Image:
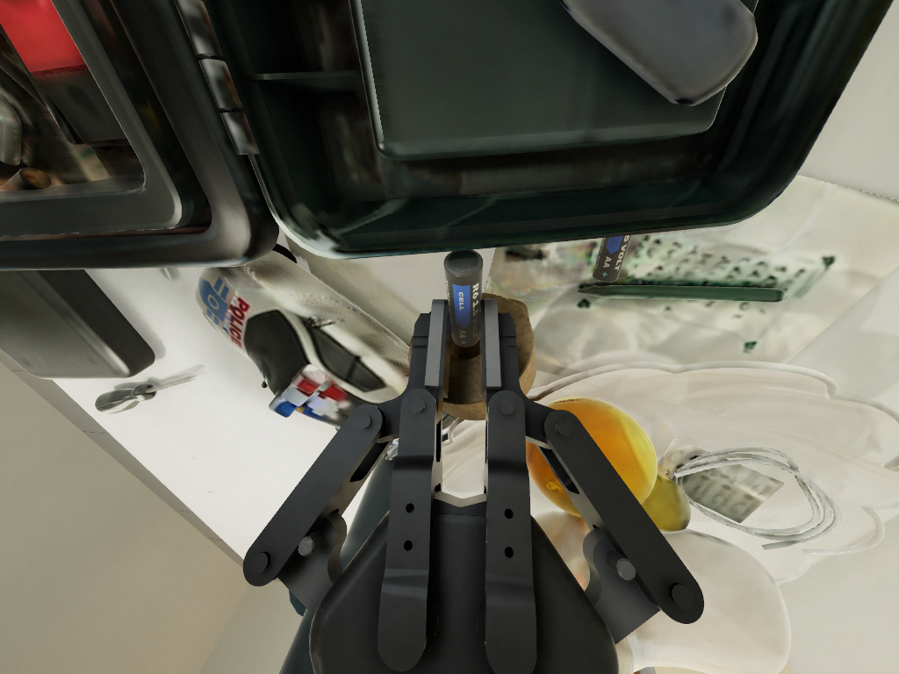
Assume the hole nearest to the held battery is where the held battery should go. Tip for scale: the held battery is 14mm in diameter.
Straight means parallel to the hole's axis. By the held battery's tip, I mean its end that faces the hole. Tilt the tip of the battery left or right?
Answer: Right

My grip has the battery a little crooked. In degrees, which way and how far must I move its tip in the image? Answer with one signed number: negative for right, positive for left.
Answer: -12°

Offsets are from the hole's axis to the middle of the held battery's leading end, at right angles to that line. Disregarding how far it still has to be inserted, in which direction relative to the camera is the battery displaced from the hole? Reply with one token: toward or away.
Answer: away

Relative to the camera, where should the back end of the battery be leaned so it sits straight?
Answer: Away from the camera
